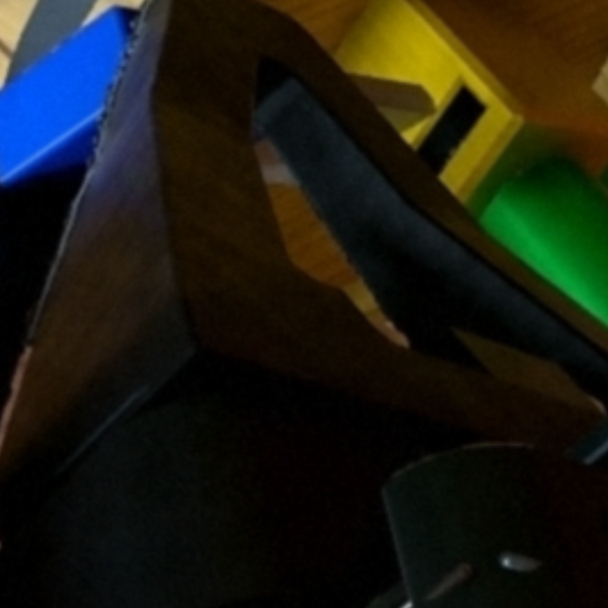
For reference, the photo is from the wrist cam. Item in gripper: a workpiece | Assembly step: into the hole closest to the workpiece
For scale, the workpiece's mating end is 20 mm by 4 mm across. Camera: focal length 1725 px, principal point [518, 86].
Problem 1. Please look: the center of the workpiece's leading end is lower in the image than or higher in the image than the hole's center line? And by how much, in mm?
Higher, 1.7 mm
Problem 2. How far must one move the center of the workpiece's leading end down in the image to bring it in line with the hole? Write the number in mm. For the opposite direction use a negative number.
1.7
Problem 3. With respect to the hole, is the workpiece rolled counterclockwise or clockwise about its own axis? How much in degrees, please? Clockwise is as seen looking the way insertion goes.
Clockwise, 23 degrees
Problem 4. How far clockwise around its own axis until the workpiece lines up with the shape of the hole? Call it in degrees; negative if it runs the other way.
-23
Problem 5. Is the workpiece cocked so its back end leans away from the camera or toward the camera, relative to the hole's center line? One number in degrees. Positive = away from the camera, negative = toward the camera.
0
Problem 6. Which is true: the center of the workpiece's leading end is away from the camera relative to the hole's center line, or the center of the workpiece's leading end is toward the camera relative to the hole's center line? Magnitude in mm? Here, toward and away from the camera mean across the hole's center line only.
Toward, 4.5 mm
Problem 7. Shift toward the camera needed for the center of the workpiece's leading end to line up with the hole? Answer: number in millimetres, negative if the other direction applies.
-4.5
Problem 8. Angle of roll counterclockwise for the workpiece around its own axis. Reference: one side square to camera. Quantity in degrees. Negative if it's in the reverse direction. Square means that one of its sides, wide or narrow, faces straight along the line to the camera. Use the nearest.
32
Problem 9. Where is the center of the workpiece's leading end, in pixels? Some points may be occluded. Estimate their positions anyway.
[381, 138]
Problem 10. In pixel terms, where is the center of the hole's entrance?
[426, 157]
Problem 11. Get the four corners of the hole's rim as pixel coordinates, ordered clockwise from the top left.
[459, 80], [484, 107], [394, 232], [371, 205]
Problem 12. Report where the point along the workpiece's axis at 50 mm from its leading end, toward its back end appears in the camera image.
[59, 97]
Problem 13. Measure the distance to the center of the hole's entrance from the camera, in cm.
22.5 cm
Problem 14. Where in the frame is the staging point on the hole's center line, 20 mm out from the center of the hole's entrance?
[325, 146]
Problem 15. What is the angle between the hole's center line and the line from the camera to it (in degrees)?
38 degrees
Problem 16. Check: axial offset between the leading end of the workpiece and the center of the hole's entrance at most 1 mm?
No
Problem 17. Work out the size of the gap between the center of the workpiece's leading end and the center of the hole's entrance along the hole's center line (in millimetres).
15.2 mm
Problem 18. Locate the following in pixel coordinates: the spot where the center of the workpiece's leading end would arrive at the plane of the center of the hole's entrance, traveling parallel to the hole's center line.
[455, 147]
